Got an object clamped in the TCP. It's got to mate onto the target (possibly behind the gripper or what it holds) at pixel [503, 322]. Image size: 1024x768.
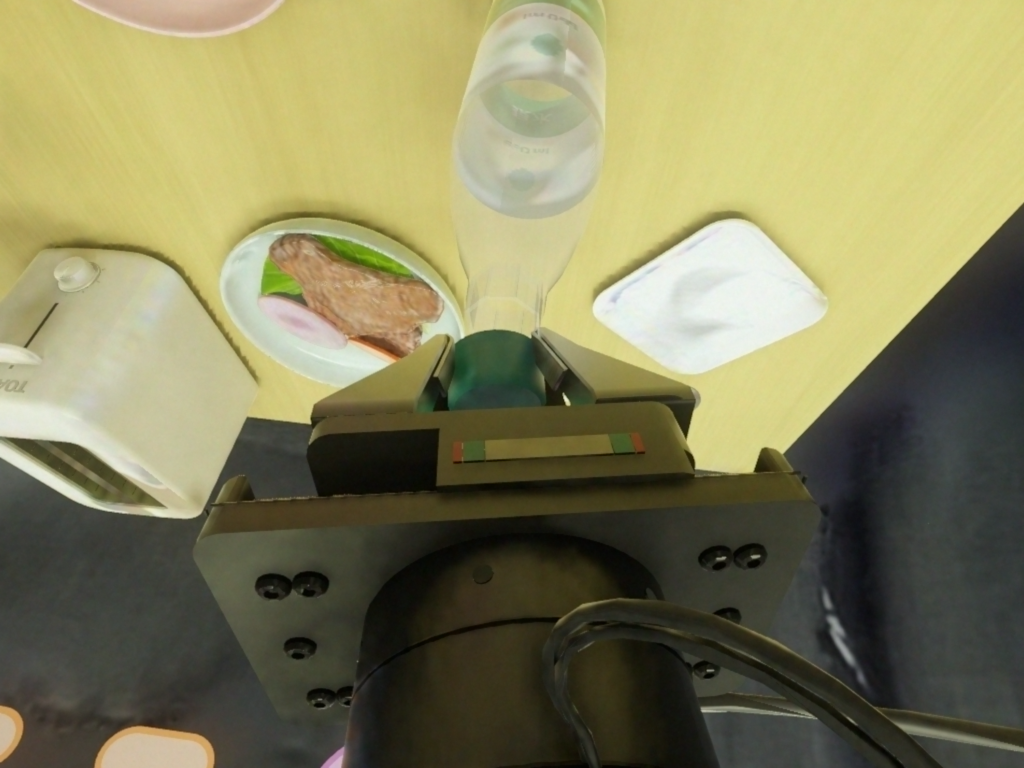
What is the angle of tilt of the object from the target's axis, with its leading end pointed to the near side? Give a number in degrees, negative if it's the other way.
-2.0
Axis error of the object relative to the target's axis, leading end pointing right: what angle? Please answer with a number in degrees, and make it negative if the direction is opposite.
-8.7
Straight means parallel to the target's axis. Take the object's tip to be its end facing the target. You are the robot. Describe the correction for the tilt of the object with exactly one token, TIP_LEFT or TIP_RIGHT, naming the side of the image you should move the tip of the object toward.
TIP_RIGHT
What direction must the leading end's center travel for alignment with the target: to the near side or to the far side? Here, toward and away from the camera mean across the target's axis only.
Near side
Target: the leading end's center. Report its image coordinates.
(495, 361)
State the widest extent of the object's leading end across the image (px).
98
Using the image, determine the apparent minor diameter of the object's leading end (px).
60
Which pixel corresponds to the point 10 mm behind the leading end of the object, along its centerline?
(496, 386)
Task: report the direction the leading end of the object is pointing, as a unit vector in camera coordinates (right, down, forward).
[-0.05, -0.81, 0.59]
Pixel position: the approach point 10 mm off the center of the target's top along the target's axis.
(499, 347)
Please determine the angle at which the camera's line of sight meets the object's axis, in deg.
51.8
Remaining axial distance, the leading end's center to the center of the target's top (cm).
0.78 cm
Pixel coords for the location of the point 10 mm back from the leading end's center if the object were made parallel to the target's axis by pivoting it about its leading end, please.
(491, 386)
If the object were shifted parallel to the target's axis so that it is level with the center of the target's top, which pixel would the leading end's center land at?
(498, 343)
